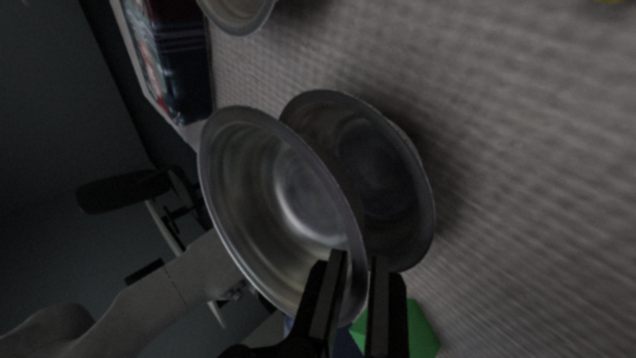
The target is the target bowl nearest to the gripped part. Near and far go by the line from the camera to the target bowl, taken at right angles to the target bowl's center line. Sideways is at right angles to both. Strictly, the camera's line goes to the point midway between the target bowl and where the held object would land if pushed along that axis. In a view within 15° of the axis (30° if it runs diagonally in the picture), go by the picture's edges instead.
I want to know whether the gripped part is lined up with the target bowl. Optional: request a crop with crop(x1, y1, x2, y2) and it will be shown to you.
crop(180, 40, 460, 320)
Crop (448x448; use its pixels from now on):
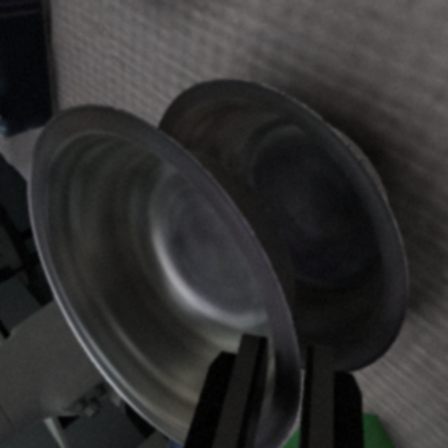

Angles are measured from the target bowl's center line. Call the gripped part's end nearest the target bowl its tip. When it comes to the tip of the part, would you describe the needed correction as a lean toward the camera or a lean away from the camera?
Toward

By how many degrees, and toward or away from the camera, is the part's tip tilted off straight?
9 degrees, away from the camera.

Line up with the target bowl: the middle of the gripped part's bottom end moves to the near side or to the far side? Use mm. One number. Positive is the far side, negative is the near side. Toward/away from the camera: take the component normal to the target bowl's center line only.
-9

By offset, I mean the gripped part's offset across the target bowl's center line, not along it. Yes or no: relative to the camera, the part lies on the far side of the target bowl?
Yes
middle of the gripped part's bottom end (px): (214, 247)
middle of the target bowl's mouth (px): (250, 240)
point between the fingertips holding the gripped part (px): (283, 381)
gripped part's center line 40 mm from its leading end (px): (143, 291)
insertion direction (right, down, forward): [0.70, -0.43, 0.57]
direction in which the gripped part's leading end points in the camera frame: [0.63, -0.36, 0.69]
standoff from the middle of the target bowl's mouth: 11 mm
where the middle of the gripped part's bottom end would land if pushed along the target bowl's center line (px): (232, 235)
